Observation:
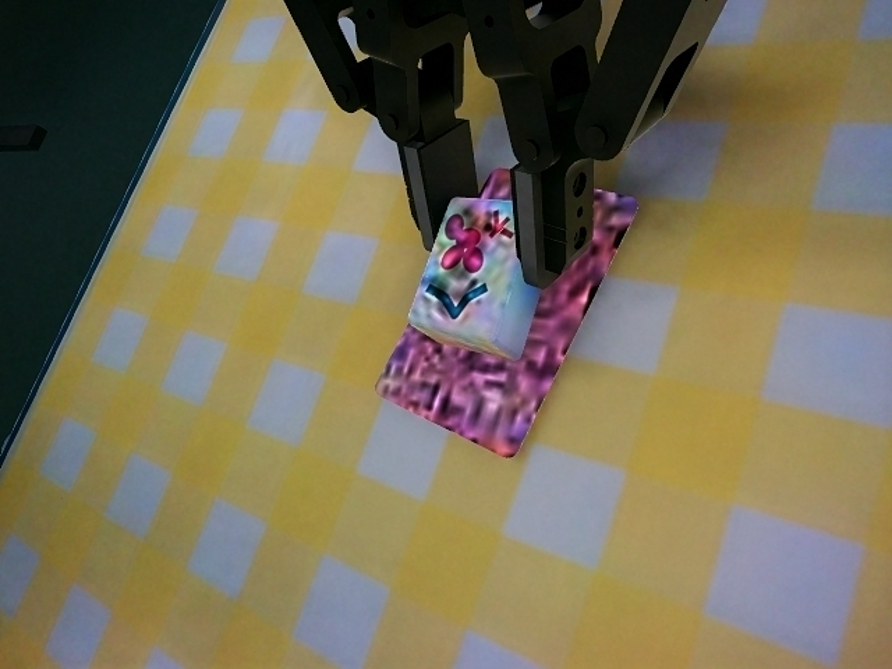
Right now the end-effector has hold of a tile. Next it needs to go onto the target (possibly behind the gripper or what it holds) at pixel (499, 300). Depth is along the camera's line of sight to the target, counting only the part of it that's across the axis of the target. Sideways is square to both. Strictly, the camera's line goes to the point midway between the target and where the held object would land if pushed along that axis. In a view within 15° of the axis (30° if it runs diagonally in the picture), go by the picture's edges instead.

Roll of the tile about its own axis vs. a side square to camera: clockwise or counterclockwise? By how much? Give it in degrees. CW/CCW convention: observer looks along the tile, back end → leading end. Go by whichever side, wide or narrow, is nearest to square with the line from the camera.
29° counterclockwise

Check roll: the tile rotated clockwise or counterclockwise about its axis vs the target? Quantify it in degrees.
9° counterclockwise

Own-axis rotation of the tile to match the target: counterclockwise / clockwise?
clockwise

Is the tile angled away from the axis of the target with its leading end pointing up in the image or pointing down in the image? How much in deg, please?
0°

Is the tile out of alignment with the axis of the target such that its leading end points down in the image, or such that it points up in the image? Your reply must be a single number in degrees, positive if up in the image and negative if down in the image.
0

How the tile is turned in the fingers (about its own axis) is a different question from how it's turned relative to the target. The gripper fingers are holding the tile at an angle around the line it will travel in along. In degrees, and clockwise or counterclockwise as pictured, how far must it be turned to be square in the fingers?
9 degrees, clockwise

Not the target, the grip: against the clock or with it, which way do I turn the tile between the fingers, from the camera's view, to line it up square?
with

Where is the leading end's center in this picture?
[498, 289]

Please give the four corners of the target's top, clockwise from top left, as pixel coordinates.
[490, 163], [643, 198], [511, 467], [371, 391]

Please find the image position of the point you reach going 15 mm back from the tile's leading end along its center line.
[477, 270]

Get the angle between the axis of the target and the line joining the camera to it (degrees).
33

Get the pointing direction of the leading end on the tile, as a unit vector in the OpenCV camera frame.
[0.47, 0.32, 0.82]

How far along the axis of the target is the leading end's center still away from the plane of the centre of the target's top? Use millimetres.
3 mm

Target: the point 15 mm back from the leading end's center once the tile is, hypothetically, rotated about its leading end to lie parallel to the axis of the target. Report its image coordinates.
[478, 270]

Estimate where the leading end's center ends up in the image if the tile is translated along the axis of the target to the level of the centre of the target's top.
[503, 294]
